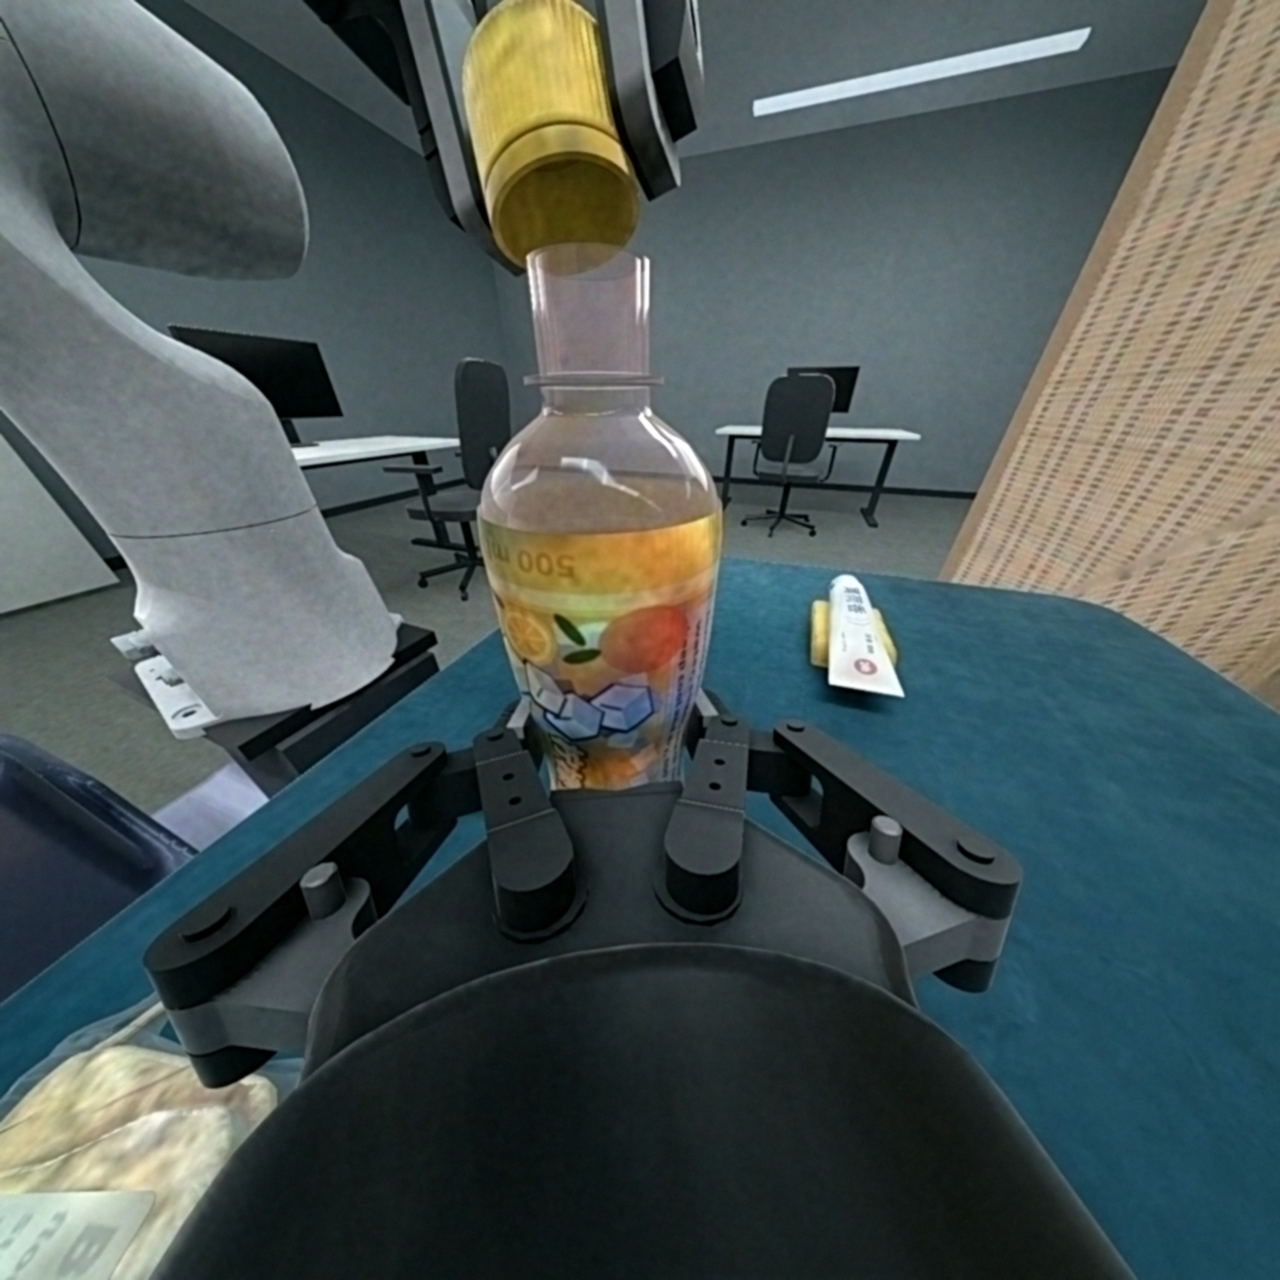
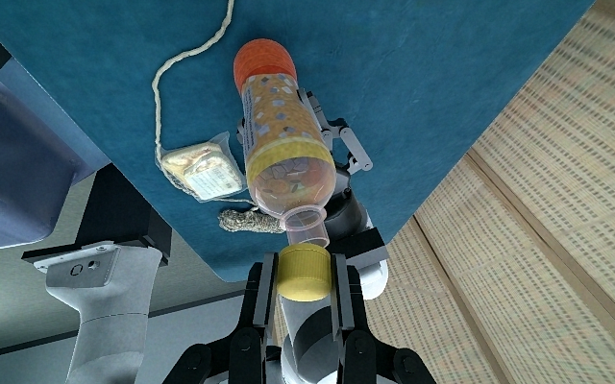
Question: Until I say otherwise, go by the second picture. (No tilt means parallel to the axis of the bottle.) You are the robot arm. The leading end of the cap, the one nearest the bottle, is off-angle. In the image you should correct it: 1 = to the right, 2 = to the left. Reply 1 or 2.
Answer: 2

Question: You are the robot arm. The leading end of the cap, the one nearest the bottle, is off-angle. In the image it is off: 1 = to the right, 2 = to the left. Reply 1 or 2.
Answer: 1

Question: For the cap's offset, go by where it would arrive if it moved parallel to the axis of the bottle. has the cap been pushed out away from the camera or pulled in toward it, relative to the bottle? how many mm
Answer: pulled in toward the camera, 3.3 mm

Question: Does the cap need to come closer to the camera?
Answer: No.

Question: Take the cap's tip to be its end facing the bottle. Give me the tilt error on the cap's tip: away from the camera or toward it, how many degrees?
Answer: Away from the camera, 14°

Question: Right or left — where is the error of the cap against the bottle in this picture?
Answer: Left

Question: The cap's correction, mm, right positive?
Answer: 5.1 mm

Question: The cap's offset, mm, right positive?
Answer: -5.1 mm
